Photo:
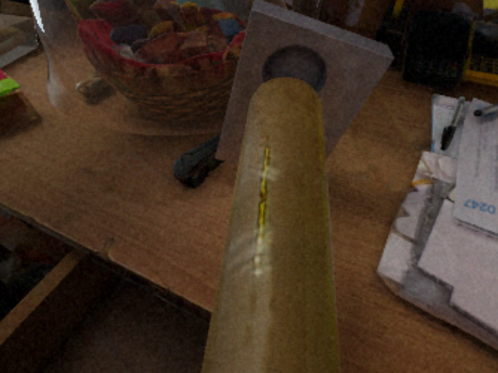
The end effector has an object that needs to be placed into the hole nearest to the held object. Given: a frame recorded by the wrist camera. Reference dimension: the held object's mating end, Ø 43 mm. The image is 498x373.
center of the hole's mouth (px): [294, 75]
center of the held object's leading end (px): [286, 105]
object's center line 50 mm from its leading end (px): [282, 174]
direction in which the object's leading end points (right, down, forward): [0.05, -0.76, 0.64]
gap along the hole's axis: 43.0 mm
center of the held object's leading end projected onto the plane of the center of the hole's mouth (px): [287, 68]
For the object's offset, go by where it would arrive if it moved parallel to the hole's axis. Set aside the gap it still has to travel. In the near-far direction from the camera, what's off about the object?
It's too near the camera.
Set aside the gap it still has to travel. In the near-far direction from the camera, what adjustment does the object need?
Move it farther from the camera.
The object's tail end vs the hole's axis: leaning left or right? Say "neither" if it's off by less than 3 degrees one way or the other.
neither
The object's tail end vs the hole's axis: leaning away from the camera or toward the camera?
away
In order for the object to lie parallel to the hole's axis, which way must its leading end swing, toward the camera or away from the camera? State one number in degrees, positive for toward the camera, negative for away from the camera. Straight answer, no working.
-6
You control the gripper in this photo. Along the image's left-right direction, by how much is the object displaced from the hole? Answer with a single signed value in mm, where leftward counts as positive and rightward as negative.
+5.3 mm
